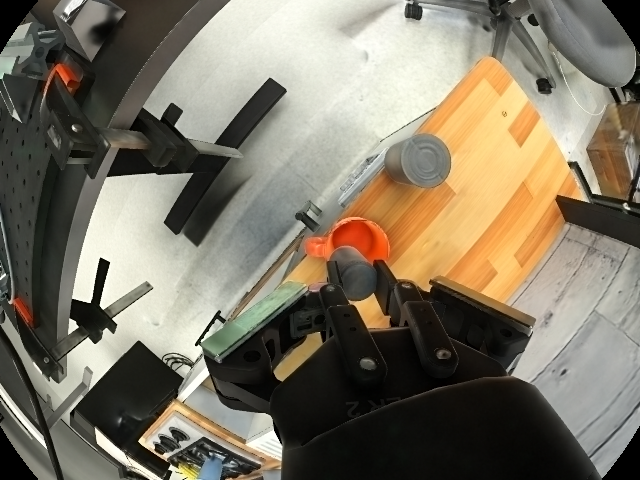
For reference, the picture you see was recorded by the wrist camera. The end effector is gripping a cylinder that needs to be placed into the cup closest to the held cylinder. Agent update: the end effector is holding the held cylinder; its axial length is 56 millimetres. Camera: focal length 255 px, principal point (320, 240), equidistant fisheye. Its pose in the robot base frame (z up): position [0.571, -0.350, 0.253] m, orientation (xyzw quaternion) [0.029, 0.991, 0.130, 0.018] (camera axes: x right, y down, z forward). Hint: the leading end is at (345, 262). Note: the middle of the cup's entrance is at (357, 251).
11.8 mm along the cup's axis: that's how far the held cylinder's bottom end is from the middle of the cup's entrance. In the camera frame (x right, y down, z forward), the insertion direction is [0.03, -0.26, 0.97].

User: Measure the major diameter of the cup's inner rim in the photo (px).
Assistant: 62 px
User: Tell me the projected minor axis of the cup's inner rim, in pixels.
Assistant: 59 px
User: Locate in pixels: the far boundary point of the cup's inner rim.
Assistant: (364, 279)
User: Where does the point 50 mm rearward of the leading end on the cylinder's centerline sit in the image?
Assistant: (357, 280)
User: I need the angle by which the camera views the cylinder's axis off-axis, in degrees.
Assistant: 16°
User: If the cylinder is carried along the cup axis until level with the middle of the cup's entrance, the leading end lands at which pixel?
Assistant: (344, 257)
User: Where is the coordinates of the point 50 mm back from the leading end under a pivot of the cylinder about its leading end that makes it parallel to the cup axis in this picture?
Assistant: (350, 288)
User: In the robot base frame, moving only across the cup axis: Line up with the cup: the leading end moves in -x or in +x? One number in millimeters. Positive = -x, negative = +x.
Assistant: 11
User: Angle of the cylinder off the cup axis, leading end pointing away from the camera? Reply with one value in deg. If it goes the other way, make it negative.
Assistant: 4
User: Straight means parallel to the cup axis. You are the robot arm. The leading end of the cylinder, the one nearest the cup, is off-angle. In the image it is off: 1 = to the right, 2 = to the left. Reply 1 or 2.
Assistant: 2
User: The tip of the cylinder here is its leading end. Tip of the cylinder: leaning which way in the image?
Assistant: Left
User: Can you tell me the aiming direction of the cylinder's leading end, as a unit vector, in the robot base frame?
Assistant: [0.09, 0.10, -0.99]
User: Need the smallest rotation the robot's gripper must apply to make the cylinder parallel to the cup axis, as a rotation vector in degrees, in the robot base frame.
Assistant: [-6, 5, 0]
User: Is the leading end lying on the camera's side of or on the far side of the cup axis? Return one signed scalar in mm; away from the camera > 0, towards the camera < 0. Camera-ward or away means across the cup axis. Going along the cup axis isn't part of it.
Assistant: 2
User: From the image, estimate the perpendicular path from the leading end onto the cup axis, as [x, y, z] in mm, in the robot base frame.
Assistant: [-11.2, -4.9, 0.0]
